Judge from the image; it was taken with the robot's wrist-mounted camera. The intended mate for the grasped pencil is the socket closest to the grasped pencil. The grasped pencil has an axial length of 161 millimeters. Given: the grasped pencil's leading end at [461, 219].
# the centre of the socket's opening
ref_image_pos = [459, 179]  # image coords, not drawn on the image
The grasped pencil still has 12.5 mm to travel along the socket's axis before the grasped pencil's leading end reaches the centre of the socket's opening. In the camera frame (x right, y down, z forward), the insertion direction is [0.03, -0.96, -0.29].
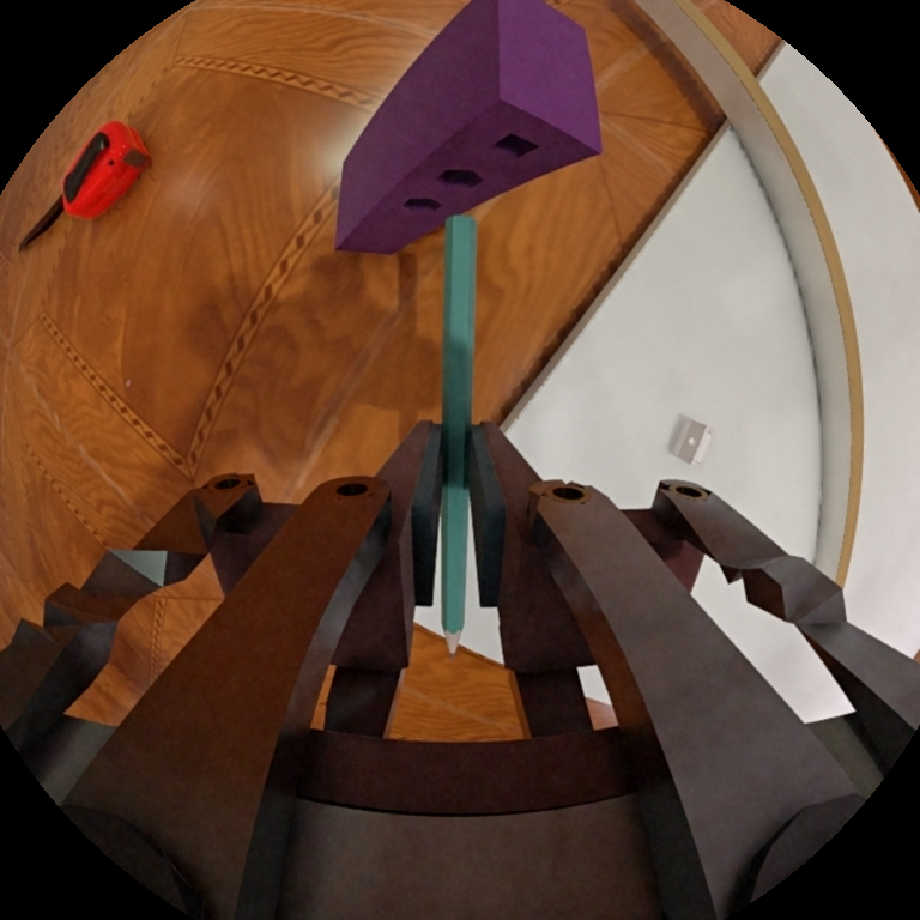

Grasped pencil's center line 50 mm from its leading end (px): [457, 388]
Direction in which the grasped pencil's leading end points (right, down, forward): [0.02, -0.95, -0.32]
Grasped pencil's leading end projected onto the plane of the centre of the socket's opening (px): [462, 182]
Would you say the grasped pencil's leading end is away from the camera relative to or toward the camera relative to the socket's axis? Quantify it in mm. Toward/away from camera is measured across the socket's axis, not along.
Away, 2.1 mm
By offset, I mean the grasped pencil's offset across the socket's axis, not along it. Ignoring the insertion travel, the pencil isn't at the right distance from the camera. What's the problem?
It's too far from the camera.
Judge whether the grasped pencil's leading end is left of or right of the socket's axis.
Right
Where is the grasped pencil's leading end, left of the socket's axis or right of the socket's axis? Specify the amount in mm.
Right, 0.8 mm
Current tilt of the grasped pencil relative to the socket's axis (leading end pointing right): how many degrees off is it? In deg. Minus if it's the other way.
-1
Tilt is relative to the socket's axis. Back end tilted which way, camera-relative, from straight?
Away from the camera.
